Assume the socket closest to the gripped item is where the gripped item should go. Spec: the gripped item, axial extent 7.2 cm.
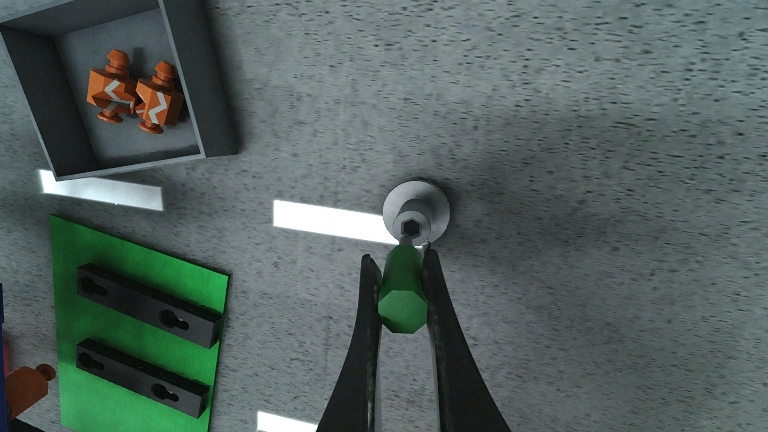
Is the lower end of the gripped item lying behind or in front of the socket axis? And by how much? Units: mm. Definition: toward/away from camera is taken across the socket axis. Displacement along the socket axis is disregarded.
2.2 mm behind

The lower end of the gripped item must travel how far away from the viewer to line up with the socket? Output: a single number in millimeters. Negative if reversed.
-2.2

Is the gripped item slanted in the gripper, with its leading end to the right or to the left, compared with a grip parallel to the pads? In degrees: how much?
0°

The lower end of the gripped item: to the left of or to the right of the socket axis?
left

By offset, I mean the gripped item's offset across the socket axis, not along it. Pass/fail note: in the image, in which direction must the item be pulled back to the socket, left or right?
Right

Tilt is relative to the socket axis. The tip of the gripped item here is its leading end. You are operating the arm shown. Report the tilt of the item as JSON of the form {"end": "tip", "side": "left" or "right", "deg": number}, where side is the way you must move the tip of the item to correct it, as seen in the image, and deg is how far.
{"end": "tip", "side": "right", "deg": 5}

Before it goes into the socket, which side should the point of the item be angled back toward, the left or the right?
It should be angled back toward the right.

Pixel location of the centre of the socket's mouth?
x=411, y=228

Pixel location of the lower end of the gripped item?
x=406, y=237

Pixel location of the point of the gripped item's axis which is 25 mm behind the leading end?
x=405, y=255

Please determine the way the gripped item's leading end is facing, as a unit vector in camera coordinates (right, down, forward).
[0.08, -0.27, 0.96]

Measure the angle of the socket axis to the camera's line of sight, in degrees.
18

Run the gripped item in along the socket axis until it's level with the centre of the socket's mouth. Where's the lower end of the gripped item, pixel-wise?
x=407, y=231
